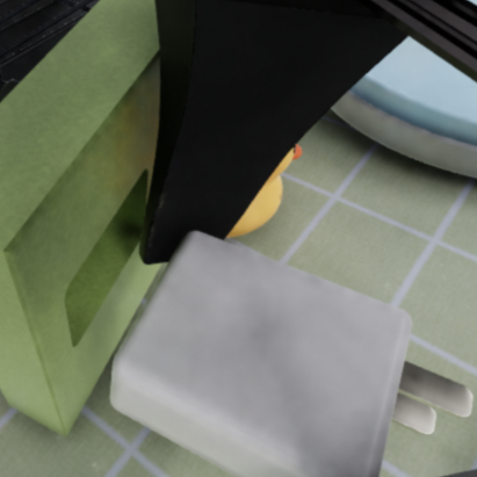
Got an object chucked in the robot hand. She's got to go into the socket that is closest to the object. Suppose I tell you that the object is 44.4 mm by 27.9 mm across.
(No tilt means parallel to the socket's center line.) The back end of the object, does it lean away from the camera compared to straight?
Yes
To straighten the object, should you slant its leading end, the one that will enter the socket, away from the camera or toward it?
away
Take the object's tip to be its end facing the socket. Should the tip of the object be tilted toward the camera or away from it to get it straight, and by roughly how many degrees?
Away from the camera, 2°
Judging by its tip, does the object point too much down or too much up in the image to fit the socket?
up
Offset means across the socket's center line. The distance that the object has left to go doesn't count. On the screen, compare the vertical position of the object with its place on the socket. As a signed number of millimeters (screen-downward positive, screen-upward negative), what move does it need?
-10.3 mm
